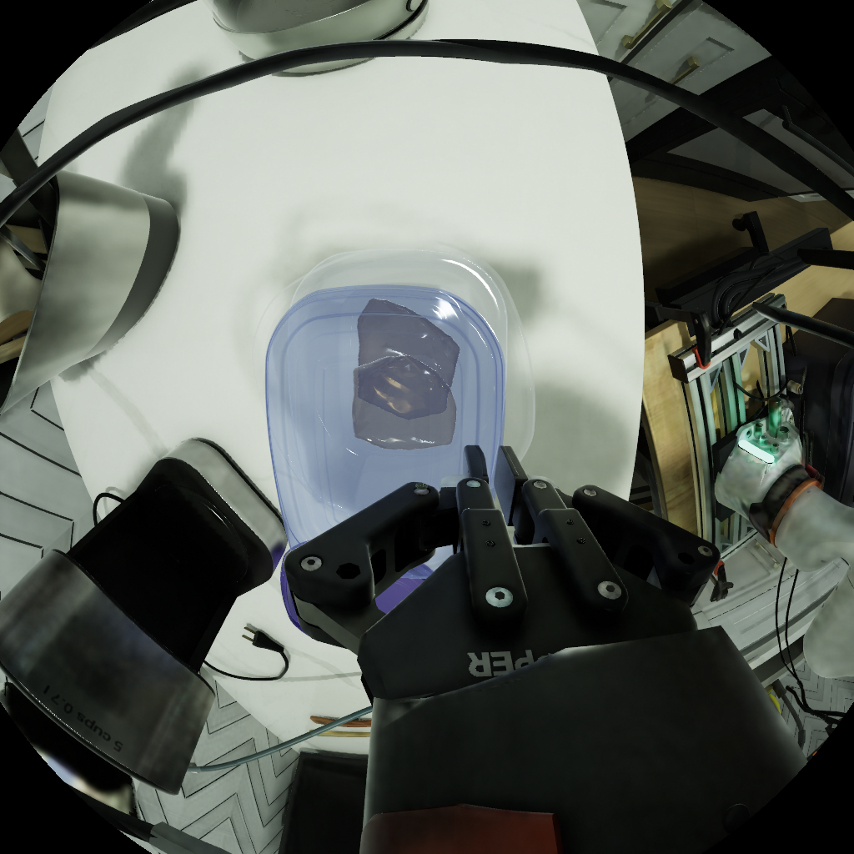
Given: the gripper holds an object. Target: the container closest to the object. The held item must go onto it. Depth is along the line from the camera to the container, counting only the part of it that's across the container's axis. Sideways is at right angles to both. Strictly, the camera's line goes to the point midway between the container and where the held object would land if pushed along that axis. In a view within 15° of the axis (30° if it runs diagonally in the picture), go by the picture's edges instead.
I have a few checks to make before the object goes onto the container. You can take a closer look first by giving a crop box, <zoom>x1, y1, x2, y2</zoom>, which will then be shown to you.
<zoom>50, 80, 580, 610</zoom>
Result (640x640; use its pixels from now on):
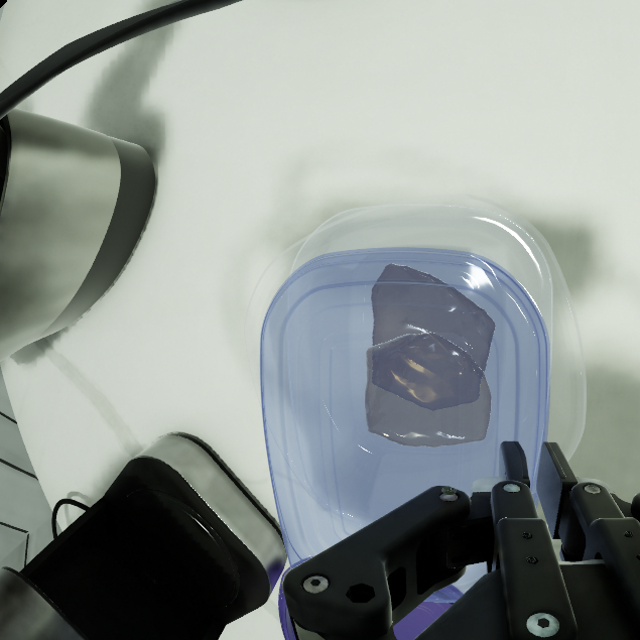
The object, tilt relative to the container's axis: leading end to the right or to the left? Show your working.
Leading end at x=395, y=452
10 mm back along its center line: x=390, y=462
If it were straight, that would be at x=392, y=462
The difference has a component of 1.9 px to the left
At about 2.54 px/mm, that's 1.9 / 2.54 = 0.7 mm
Its tail end leans asin(0.7 / 10) = 4° that way, so its leading end points to the right
Final answer: right
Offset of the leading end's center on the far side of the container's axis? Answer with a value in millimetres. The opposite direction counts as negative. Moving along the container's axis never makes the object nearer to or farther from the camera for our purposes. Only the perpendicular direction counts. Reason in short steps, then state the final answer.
Leading end at x=395, y=452, container at x=414, y=387
Gap along the axis ≈ 15.6 mm
Pushed straight on, it lands at x=400, y=437
Its miss has a component of 51.4 px further from the camera
Scale that way ≈ 2.13 px/mm
Offset = 51.4 / 2.13 = 24.1 mm
Final answer: 24.1
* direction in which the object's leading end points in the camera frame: [0.08, -0.33, 0.94]
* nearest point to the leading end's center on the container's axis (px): x=410, y=399
